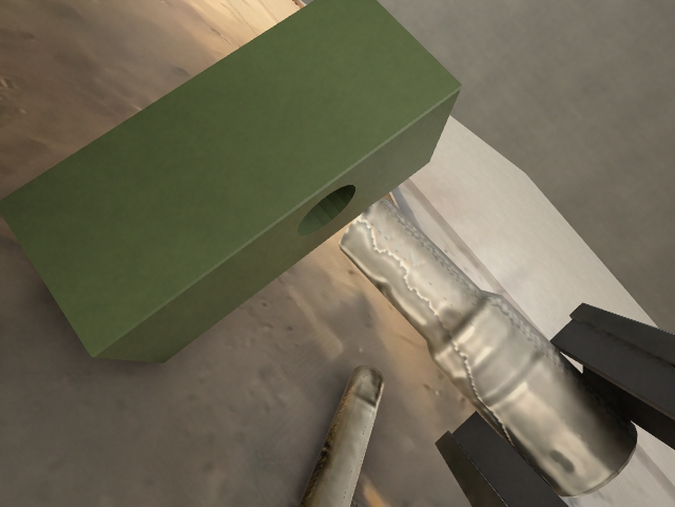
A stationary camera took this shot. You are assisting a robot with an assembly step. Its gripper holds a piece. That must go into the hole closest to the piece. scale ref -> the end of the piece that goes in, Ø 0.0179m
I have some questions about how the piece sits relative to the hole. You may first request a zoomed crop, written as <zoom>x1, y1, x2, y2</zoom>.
<zoom>170, 70, 520, 420</zoom>
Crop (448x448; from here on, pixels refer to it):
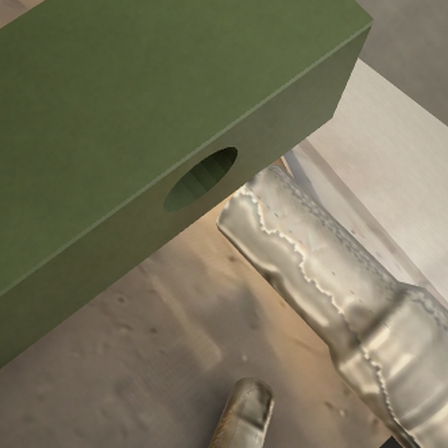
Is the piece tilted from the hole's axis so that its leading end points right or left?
Left
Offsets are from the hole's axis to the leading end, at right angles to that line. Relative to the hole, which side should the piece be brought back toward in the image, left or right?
Left
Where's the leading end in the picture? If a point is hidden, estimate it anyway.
(247, 195)
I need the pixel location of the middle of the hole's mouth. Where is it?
(200, 180)
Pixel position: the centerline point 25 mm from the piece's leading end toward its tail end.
(336, 286)
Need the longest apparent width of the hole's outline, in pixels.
95
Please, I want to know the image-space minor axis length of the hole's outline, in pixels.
28
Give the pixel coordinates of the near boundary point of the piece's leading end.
(241, 186)
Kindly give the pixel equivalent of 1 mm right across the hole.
4.9
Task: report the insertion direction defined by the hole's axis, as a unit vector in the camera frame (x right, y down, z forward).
[-0.62, -0.75, 0.21]
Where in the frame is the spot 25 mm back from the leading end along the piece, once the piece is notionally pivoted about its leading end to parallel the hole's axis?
(330, 291)
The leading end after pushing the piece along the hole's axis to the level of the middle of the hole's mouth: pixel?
(220, 164)
